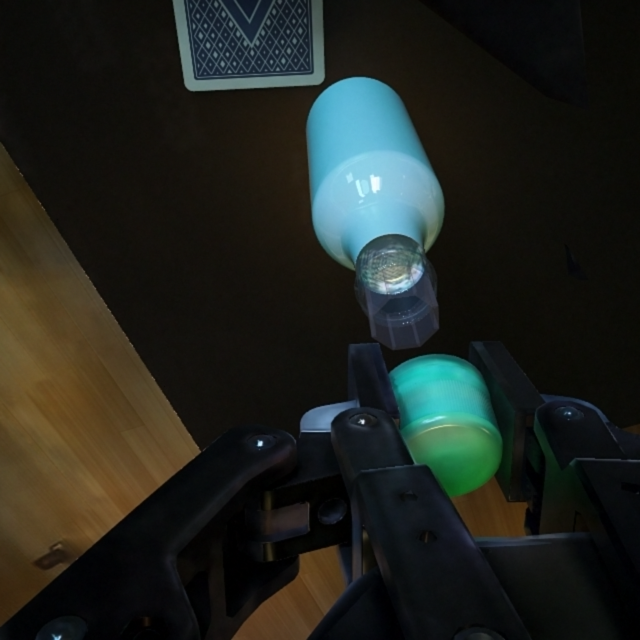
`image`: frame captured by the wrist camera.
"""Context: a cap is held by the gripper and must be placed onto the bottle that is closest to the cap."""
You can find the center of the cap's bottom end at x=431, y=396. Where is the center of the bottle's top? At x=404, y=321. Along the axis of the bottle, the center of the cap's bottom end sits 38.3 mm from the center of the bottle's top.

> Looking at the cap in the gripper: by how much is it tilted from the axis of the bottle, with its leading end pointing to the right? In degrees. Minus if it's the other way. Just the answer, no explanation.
+0.8
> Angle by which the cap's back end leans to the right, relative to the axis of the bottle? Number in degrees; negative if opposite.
-0.8
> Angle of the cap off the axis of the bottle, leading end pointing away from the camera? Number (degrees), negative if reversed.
+0.5
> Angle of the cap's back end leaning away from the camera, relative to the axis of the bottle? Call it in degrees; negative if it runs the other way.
-0.5
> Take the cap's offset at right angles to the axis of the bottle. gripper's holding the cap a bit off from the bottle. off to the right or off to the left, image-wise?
to the right
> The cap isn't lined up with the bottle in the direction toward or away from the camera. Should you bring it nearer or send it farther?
Farther
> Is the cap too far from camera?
No
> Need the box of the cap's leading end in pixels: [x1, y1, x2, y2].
[376, 353, 486, 437]
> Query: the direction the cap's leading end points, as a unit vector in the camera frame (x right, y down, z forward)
[-0.03, -0.57, 0.82]
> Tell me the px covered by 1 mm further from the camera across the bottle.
2.9
